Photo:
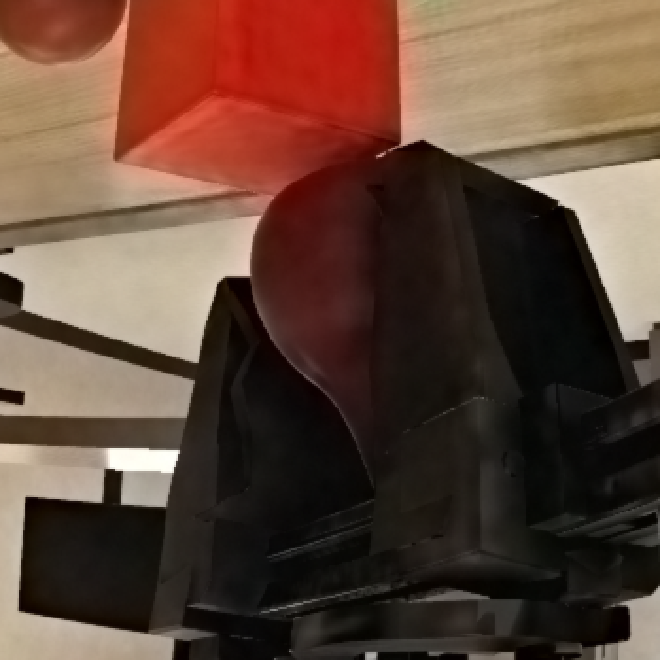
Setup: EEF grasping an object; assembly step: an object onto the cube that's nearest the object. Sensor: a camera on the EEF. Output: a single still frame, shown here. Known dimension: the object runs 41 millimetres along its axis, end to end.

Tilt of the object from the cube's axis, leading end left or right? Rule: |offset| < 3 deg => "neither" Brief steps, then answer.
Leading end at (363, 209)
10 mm back along its center line: (375, 275)
If it were straight, that would be at (362, 280)
The difference has a component of 11.3 px right
At about 7.46 px/mm, that's 11.3 / 7.46 = 1.5 mm
Its rear end leans asin(1.5 / 10) = 9° that way, so its leading end points left
Answer: left

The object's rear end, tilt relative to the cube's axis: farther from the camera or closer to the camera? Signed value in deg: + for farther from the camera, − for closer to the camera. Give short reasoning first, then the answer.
If it were straight, the object would be seen about 72° from end-on
It's seen about 62° from end-on
Its rear end leans 72 - 62 = 10° closer to the camera, so its leading end points farther from the camera
Answer: -10

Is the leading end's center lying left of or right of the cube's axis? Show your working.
Leading end at (363, 209), cube at (254, 155)
Gap along the axis ≈ 6.1 mm
Pushed straight on, it lands at (363, 168)
Its miss has a component of 110.0 px right
Scale that way ≈ 7.26 px/mm
Offset = 110.0 / 7.26 = 15.2 mm
Answer: right

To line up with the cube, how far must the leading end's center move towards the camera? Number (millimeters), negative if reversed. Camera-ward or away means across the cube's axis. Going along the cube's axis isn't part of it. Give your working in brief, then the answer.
Leading end at (363, 209), cube at (254, 155)
Gap along the axis ≈ 6.1 mm
Pushed straight on, it lands at (363, 168)
Its miss has a component of 9.8 px farther from the camera
Scale that way ≈ 2.61 px/mm
Offset = 9.8 / 2.61 = 3.8 mm
Answer: +3.8

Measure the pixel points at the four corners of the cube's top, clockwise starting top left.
(111, 162), (208, 90), (409, 148), (289, 205)

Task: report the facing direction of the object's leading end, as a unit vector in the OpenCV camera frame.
[-0.11, -0.84, 0.53]

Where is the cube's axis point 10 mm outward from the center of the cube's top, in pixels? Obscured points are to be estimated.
(250, 225)

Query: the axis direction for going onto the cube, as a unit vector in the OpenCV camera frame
[0.04, -0.92, 0.38]

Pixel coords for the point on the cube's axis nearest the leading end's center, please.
(252, 197)
